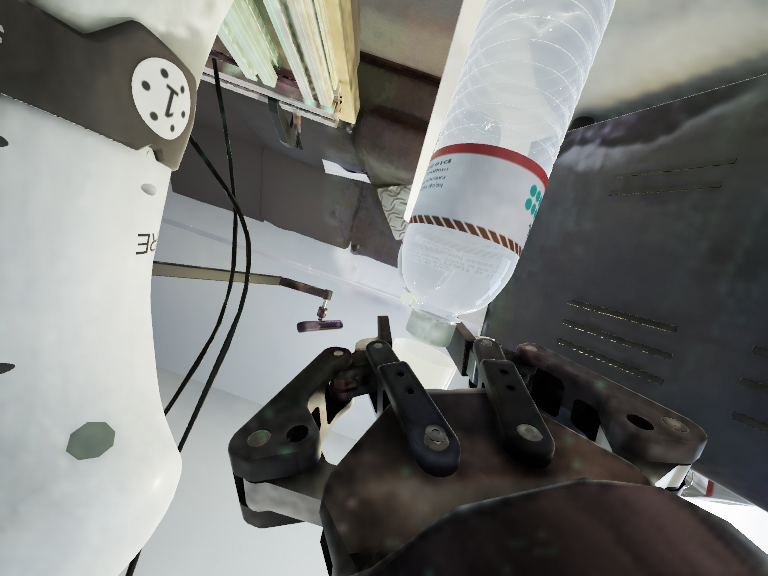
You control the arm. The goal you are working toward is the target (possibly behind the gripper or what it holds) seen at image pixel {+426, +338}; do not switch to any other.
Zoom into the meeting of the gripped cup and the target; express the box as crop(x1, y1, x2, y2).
crop(360, 300, 470, 410)
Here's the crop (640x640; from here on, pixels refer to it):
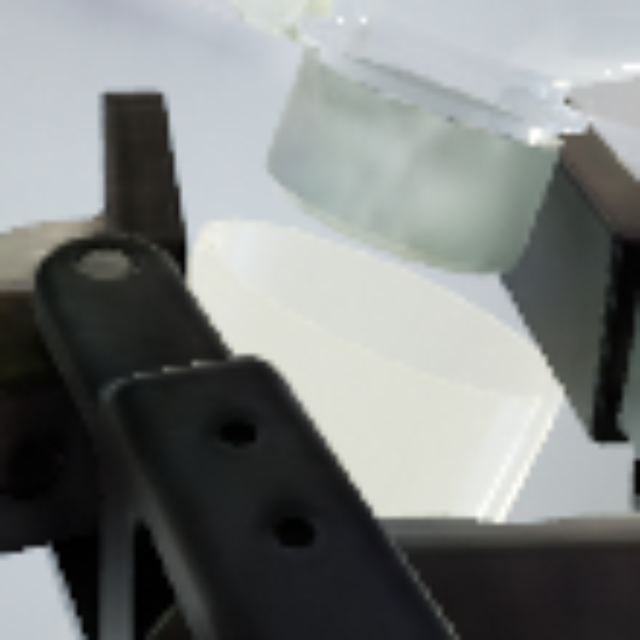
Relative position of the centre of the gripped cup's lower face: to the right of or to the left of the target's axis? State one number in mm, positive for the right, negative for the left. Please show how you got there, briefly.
Leading end at x=379, y=301, target at x=385, y=223
Gap along the axis ≈ 7.7 mm
Pushed straight on, it lands at x=404, y=231
Its miss has a component of 20.4 px to the right
Scale that way ≈ 10.06 px/mm
Offset = 20.4 / 10.06 = 2.0 mm
So: +2.0
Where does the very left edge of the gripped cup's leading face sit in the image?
x=203, y=223
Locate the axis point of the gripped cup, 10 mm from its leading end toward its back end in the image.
x=343, y=390
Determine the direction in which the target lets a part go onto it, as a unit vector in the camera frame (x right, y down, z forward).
[0.32, -0.94, -0.09]
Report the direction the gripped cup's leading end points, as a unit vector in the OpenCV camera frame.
[0.35, -0.93, -0.07]
